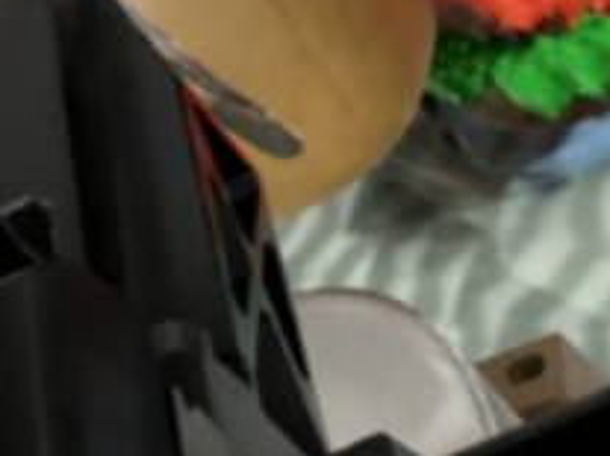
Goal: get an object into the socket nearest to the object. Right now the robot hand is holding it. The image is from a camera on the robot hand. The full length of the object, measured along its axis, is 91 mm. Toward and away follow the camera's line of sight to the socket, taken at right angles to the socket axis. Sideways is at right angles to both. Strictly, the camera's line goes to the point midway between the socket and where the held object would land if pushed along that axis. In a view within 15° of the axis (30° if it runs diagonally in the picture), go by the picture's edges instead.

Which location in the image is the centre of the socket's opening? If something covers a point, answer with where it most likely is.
(525, 369)
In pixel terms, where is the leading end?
(294, 151)
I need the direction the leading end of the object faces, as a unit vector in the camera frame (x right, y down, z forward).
[0.45, 0.27, 0.85]
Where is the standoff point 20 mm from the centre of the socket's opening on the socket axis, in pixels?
(464, 311)
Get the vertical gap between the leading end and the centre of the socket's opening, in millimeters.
65 mm
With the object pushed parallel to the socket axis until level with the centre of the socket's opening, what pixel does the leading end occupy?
(514, 359)
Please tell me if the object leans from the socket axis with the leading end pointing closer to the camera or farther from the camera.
farther
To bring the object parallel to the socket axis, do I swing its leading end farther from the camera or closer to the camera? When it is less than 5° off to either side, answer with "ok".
closer
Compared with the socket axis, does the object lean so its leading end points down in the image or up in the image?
up
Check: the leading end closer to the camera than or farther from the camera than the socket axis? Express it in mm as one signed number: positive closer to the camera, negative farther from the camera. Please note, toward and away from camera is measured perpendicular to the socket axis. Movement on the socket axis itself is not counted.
-4
